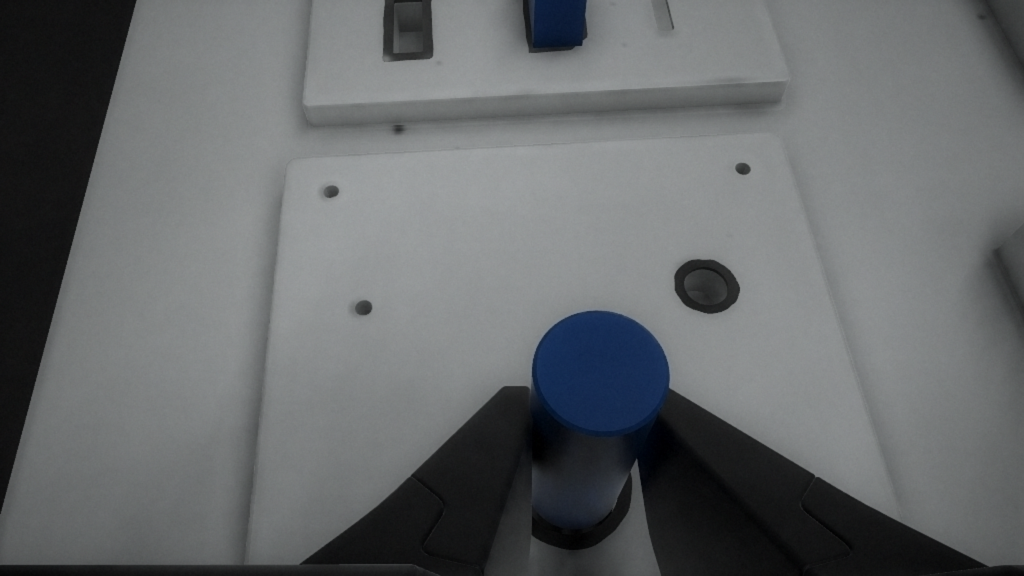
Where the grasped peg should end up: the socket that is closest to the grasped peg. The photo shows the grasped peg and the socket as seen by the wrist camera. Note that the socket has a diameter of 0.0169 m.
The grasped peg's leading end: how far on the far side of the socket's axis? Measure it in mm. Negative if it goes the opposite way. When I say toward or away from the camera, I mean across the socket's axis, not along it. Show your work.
Leading end at [572, 482], socket at [569, 484]
Gap along the axis ≈ 0.2 mm
Pushed straight in, it lands at [572, 482]
Its miss has a component of 2.0 px farther from the camera
Scale that way ≈ 5.66 px/mm
Offset = 2.0 / 5.66 = 0.4 mm
=> +0.4
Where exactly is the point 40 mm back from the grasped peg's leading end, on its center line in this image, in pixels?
[592, 398]
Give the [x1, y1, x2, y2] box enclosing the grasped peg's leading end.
[525, 437, 618, 530]
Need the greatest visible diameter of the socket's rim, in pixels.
100 px
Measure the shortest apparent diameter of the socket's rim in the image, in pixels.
95 px
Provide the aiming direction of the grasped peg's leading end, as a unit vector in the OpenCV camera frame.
[0.00, 0.49, 0.87]
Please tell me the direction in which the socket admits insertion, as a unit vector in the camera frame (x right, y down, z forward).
[0.00, 0.50, 0.87]
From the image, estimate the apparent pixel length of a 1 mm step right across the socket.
5.8
